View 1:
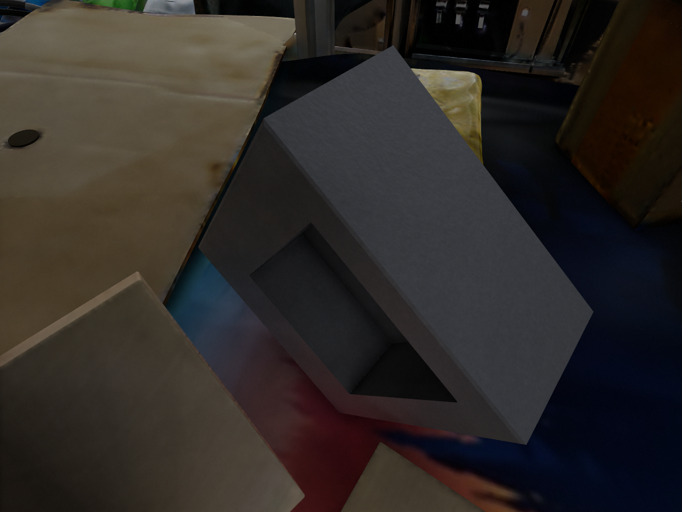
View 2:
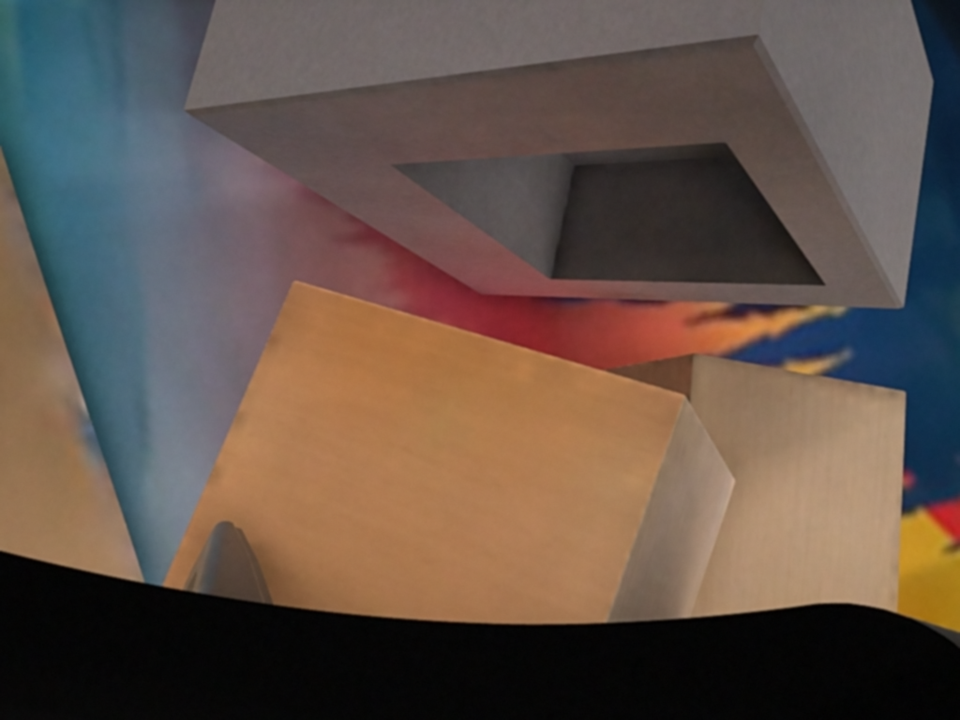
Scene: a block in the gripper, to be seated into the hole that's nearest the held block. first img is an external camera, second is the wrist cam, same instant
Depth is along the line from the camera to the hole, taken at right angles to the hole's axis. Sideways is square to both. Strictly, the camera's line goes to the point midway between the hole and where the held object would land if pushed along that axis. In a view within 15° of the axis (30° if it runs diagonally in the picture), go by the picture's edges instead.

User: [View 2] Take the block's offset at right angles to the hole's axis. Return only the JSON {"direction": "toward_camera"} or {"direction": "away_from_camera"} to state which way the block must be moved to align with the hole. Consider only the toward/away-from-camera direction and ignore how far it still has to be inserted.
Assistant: {"direction": "away_from_camera"}
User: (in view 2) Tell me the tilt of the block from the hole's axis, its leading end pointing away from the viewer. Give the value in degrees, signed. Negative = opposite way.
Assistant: -1
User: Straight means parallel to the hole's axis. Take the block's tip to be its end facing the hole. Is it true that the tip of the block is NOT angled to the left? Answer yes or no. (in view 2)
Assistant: yes
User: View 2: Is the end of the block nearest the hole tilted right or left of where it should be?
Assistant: right
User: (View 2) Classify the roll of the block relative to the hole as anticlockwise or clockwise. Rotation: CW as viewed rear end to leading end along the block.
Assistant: clockwise
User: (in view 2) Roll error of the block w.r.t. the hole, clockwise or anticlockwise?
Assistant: clockwise
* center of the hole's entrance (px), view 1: (334, 327)
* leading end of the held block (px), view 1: (207, 363)
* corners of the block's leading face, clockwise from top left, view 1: (137, 270), (242, 408), (306, 496), (140, 278)
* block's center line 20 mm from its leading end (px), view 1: (137, 416)
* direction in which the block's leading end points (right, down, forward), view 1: [0.74, -0.56, 0.38]
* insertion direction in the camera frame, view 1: [0.64, -0.58, 0.50]
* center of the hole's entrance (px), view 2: (616, 227)
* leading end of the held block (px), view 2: (534, 388)
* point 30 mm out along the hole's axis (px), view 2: (585, 385)
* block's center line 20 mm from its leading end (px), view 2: (489, 507)
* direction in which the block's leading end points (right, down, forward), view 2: [0.36, -0.92, 0.16]
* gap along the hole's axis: 35.1 mm
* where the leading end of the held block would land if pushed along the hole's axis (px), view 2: (576, 185)
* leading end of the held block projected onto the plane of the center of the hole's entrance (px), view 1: (298, 282)
